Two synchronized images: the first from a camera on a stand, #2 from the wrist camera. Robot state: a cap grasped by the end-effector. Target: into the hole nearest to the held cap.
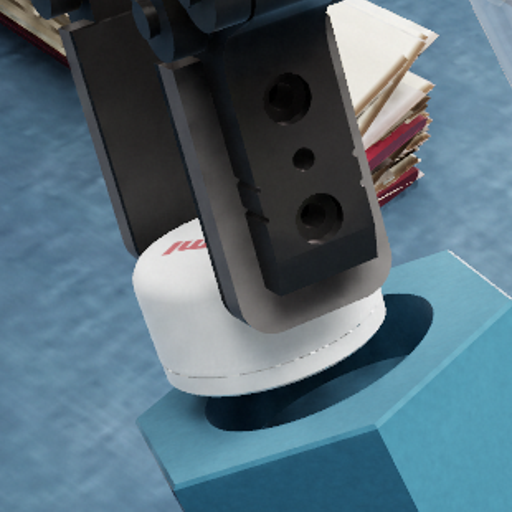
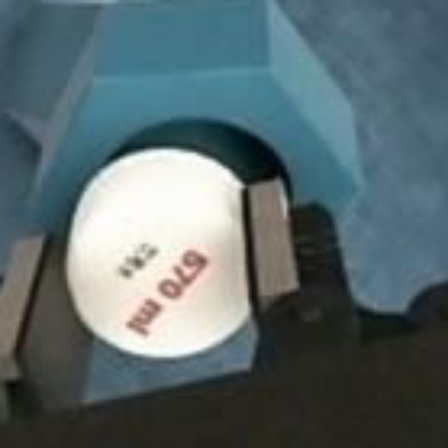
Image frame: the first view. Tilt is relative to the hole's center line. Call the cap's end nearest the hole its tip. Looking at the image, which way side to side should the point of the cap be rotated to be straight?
Right
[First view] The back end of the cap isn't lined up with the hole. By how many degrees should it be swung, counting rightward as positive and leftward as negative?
-7.8°
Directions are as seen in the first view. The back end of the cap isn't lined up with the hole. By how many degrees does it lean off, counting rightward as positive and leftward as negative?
+7.8°
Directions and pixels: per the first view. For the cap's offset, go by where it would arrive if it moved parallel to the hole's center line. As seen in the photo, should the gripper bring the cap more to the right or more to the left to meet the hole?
It should bring it more to the right.
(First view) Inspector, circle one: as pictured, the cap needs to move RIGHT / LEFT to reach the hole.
Right
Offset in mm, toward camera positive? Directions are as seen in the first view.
-5.0 mm
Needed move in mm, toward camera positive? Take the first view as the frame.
5.0 mm
